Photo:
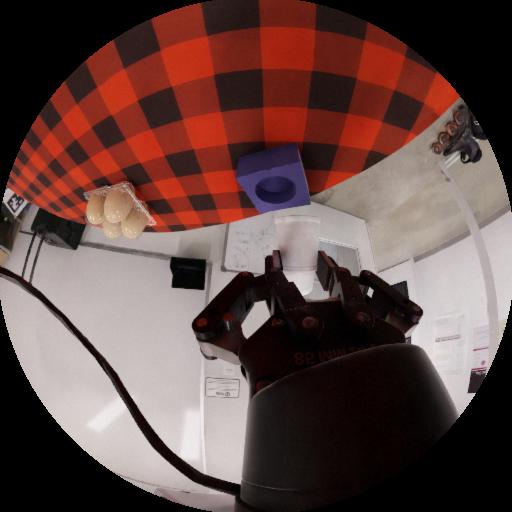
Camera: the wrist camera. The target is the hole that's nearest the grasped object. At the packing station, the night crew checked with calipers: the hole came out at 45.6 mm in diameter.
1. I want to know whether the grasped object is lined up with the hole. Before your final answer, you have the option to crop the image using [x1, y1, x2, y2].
[170, 150, 350, 330]
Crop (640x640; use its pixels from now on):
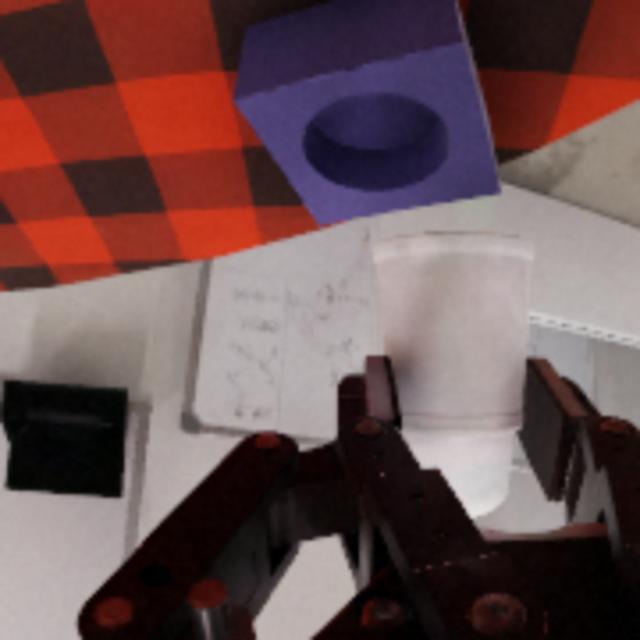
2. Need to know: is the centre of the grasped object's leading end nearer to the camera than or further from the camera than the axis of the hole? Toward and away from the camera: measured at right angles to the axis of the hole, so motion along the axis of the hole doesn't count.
nearer
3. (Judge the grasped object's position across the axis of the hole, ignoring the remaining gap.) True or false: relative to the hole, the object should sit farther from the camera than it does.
True
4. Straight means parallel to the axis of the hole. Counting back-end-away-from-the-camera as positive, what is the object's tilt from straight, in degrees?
25 degrees
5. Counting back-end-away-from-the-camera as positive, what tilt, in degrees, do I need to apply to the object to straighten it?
-25 degrees
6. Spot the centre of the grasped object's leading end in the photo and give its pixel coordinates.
(453, 244)
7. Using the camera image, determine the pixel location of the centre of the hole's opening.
(376, 146)
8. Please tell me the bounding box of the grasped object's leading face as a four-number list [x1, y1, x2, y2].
[372, 230, 533, 255]
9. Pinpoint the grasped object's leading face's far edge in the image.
(450, 256)
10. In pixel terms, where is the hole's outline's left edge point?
(303, 151)
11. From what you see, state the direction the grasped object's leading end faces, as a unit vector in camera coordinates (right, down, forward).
[-0.01, -1.00, -0.05]
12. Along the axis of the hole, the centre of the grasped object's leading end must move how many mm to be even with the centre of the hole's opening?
40.6 mm
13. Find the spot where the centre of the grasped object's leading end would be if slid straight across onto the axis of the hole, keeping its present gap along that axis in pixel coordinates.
(378, 255)
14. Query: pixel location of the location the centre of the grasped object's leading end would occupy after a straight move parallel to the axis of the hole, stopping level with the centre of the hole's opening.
(442, 134)
